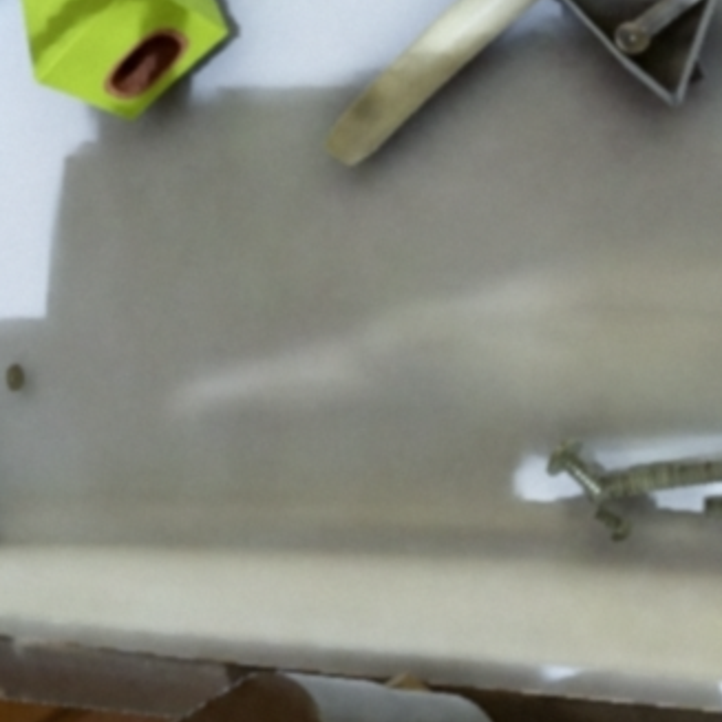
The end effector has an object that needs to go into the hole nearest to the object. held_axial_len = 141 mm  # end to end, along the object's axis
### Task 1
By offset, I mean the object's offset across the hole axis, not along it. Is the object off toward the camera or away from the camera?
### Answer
away from the camera

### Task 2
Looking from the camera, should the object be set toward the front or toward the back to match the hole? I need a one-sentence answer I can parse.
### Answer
It should be set toward the front.

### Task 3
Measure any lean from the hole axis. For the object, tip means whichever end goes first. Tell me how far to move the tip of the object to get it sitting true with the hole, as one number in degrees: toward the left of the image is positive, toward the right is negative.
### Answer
-10°

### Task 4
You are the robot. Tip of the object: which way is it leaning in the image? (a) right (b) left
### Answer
b

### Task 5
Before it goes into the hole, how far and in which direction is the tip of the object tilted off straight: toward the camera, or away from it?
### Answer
15° toward the camera
